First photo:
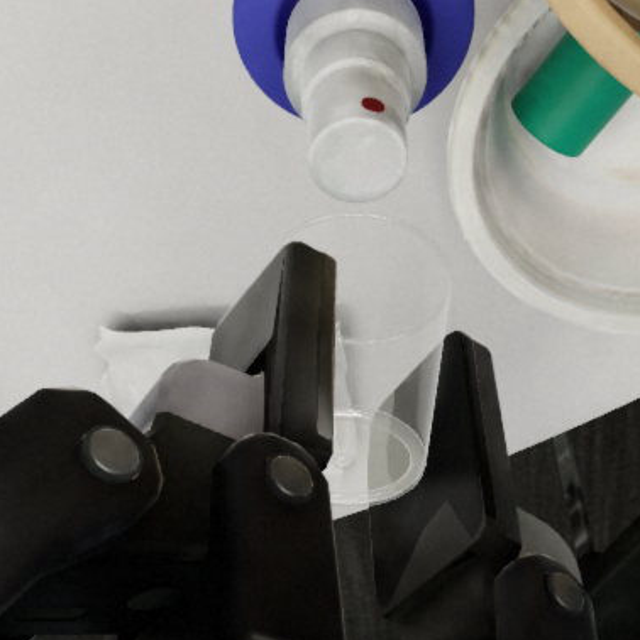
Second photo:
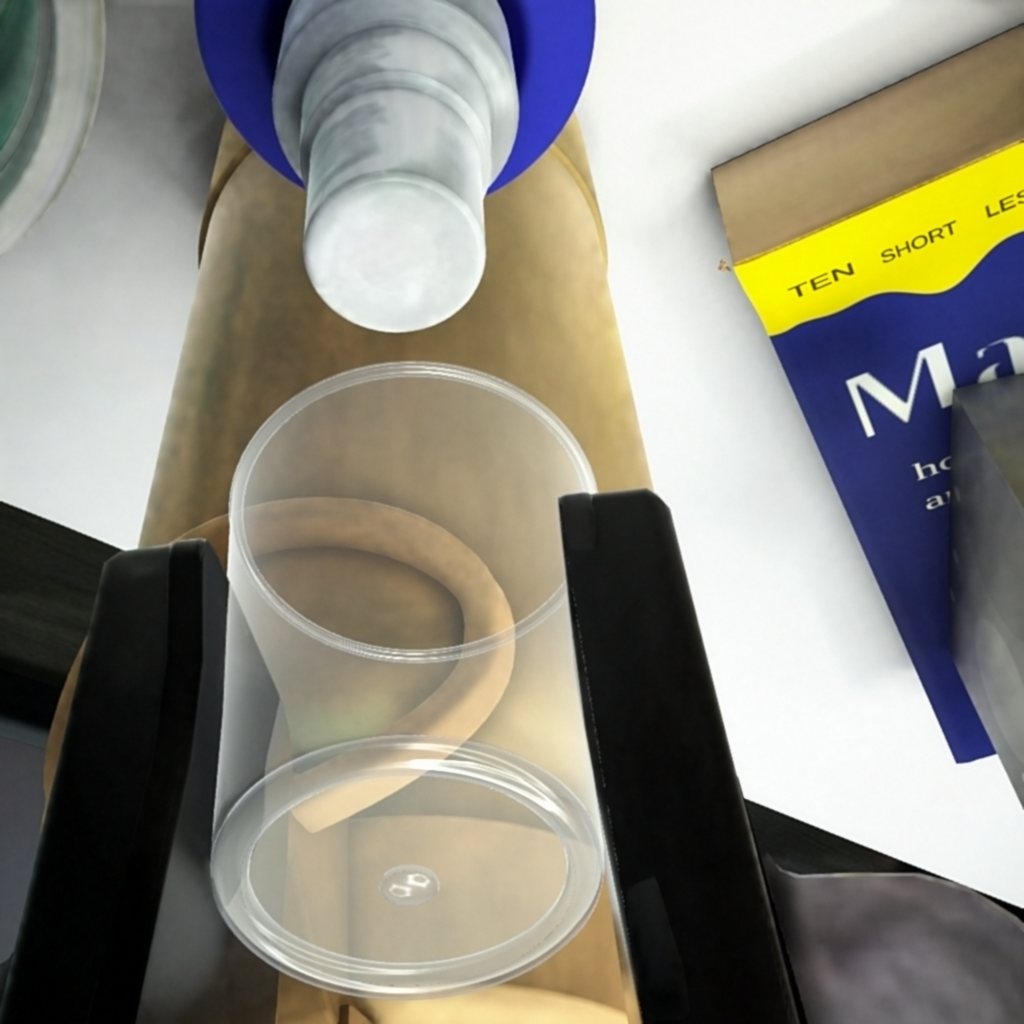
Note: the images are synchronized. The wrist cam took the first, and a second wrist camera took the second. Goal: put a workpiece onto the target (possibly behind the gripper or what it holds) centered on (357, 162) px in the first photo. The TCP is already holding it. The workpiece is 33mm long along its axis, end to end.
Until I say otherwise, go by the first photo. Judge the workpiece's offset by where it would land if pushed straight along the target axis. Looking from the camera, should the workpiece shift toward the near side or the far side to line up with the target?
Far side
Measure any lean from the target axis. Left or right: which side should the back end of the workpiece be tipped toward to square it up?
Right
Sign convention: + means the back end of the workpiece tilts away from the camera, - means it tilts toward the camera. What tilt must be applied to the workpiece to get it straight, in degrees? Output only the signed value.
-6
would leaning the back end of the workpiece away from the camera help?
no
